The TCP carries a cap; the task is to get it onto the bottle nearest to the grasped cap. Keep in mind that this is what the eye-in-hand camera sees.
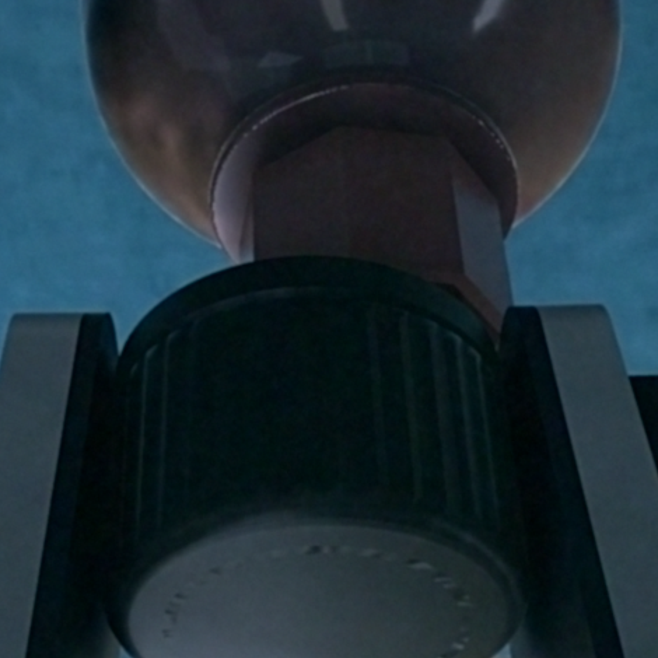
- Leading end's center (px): (309, 397)
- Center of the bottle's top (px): (376, 356)
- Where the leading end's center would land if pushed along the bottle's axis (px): (306, 277)
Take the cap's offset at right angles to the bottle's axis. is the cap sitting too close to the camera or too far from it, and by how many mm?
too close to the camera, 11 mm
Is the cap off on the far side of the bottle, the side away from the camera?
No
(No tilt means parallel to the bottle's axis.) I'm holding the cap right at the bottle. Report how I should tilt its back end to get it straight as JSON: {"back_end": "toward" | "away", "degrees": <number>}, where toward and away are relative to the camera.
{"back_end": "away", "degrees": 3}
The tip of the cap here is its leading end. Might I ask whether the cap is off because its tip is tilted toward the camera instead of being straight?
No
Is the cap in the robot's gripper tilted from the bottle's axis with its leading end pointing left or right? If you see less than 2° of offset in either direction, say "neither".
neither
